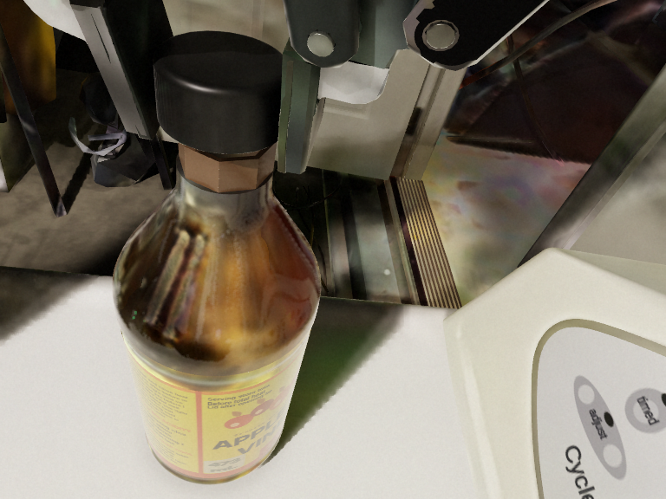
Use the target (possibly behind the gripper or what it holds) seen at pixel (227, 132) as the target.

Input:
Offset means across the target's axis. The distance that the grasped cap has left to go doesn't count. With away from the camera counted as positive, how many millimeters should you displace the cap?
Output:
2.4 mm
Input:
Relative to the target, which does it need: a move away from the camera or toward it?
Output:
away
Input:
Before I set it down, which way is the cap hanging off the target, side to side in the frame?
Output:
Left
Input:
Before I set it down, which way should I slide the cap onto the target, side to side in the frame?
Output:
Right
